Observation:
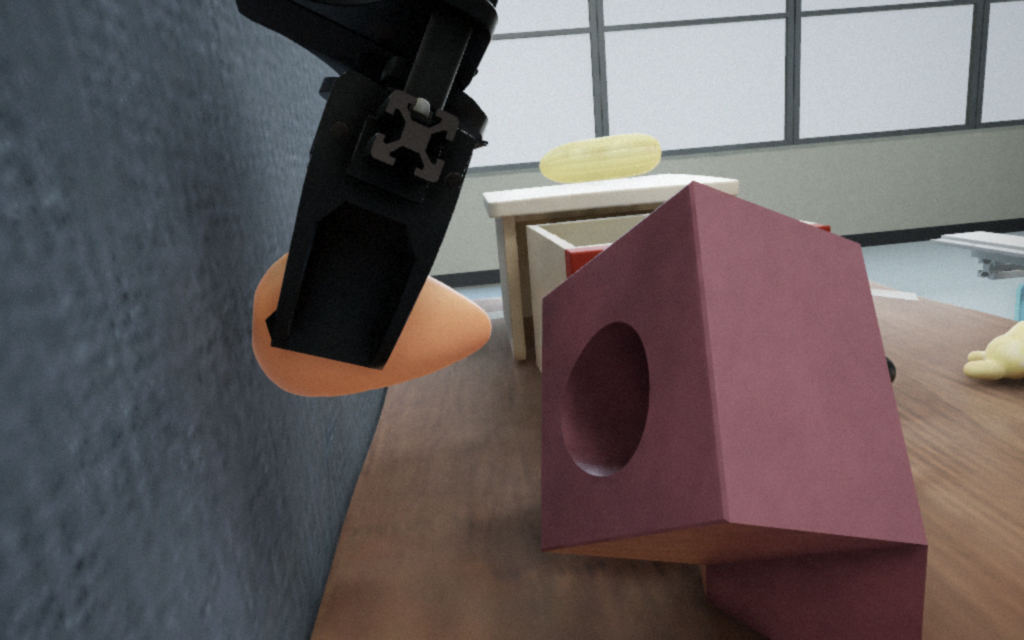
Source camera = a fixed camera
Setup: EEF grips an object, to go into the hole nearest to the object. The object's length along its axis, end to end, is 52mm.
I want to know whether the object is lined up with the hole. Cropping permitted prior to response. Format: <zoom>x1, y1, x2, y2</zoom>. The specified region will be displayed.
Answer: <zoom>110, 30, 720, 640</zoom>
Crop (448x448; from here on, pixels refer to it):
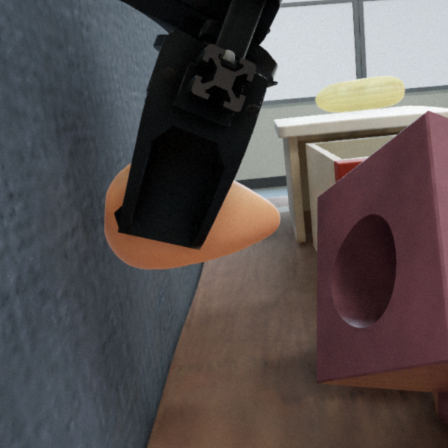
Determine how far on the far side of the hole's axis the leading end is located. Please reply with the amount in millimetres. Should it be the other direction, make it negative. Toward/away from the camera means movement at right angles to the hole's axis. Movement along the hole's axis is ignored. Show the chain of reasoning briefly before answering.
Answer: Leading end at (279, 219), hole at (361, 271)
Gap along the axis ≈ 24.0 mm
Pushed straight in, it lands at (342, 233)
Its miss has a component of 26.1 px away from the camera
Scale that way ≈ 1.61 px/mm
Offset = 26.1 / 1.61 = 16.2 mm
=> 16.2
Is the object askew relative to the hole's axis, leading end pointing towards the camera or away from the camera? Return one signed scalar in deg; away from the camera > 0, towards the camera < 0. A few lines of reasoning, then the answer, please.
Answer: If it were straight, the object would be seen about 68° from end-on
It's seen about 72° from end-on
Its rear end leans 72 - 68 = 4° away from the camera, so its leading end points towards the camera
=> -4
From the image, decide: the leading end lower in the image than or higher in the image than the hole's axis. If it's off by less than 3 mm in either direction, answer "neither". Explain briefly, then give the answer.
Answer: Leading end at (279, 219), hole at (361, 271)
Gap along the axis ≈ 24.0 mm
Pushed straight in, it lands at (342, 233)
Its miss has a component of 32.6 px up in the image
Scale that way ≈ 3.06 px/mm
Offset = 32.6 / 3.06 = 10.7 mm
=> higher
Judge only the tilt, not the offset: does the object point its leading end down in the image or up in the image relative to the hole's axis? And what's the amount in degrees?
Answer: 10° up
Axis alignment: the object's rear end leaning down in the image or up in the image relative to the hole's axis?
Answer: down
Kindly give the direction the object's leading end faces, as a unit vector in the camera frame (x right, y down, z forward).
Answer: [0.94, 0.04, 0.33]
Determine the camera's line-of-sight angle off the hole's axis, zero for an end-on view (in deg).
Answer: 57
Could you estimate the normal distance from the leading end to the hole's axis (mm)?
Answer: 19.4
